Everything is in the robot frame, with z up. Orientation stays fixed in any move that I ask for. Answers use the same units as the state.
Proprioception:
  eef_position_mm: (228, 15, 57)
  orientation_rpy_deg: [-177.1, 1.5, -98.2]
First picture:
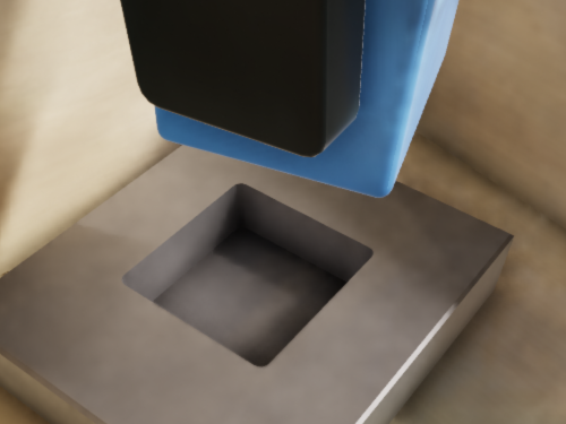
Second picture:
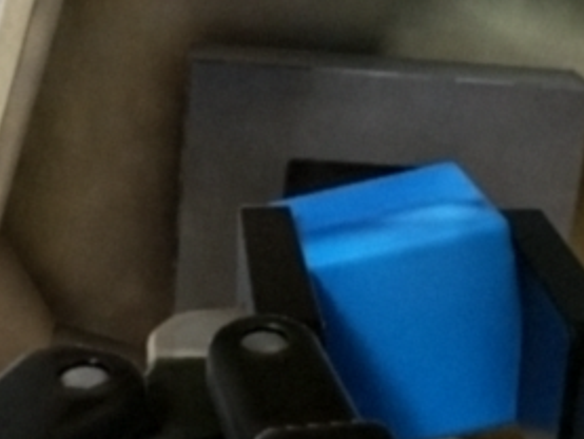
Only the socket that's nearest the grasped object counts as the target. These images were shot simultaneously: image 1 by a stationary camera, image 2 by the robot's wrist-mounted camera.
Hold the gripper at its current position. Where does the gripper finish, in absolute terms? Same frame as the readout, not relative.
(228, 15, 57)
